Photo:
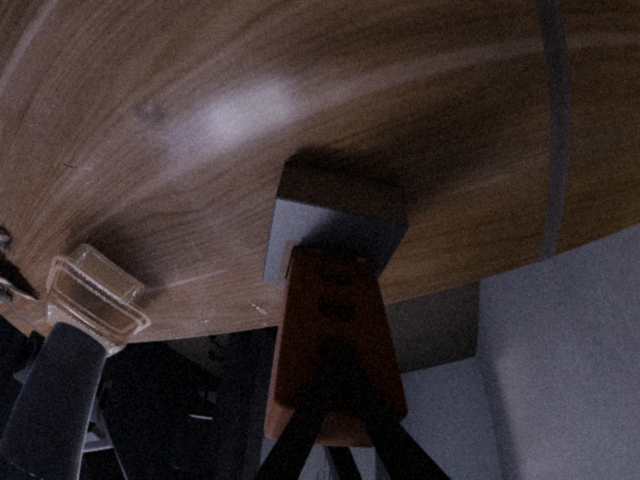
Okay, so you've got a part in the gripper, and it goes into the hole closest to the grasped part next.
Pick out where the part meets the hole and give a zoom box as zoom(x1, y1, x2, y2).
zoom(130, 140, 470, 480)
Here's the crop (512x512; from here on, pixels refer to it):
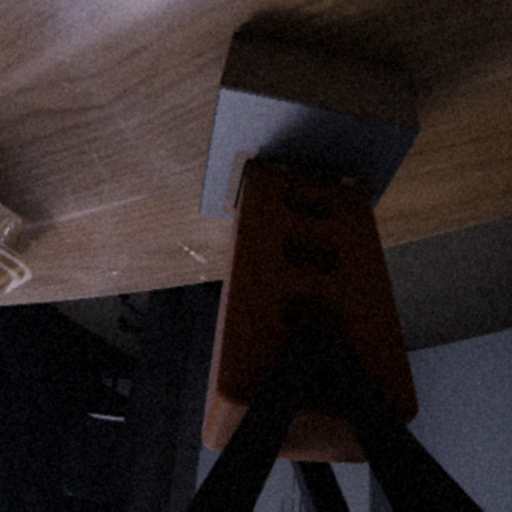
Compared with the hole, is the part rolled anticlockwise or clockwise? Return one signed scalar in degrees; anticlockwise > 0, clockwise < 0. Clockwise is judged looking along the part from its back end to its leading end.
-1
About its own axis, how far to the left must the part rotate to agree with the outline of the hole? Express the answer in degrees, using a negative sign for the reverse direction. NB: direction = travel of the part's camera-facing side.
1
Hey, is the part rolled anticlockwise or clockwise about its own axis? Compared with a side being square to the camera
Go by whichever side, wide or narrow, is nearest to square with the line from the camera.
Clockwise
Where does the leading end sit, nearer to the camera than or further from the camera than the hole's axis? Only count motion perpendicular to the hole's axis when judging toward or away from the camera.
Nearer
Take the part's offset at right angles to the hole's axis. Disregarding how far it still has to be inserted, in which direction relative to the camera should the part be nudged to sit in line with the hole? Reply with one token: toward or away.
away
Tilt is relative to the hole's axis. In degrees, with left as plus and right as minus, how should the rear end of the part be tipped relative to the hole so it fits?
+2°
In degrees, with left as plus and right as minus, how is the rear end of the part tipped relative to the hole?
-2°
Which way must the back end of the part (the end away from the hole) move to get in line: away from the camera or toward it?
Away from the camera
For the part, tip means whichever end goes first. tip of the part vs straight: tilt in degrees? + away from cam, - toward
+14°
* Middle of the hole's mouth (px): [297, 197]
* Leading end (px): [298, 206]
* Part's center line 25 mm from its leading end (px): [299, 243]
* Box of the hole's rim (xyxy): [232, 157, 368, 230]
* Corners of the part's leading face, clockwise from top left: [250, 160], [366, 186], [340, 246], [233, 225]
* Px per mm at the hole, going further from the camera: 1.4
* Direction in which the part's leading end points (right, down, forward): [0.00, -0.49, 0.87]
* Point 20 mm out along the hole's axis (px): [297, 231]
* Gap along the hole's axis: 7.4 mm
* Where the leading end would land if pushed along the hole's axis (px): [298, 194]
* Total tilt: 14°
